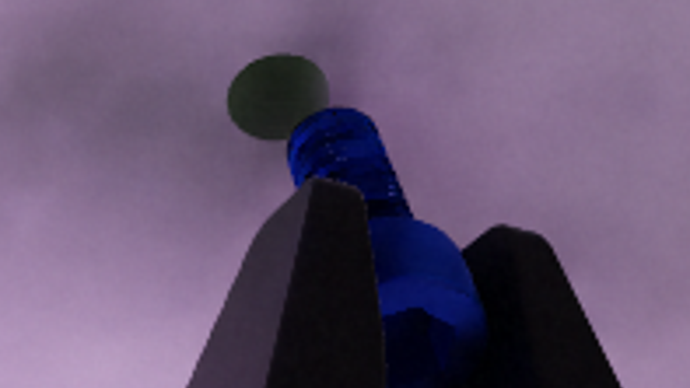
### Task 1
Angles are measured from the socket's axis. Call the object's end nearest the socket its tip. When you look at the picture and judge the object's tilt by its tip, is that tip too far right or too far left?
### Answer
The tip is too far left.

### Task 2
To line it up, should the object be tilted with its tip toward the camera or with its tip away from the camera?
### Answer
Tilt it 2.1° with its tip toward the camera.

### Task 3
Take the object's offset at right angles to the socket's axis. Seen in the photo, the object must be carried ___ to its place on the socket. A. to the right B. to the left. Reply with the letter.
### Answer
B

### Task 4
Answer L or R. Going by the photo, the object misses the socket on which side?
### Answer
R

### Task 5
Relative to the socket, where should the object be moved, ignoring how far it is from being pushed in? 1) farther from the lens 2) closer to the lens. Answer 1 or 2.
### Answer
2

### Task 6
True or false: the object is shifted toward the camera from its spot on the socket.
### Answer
False
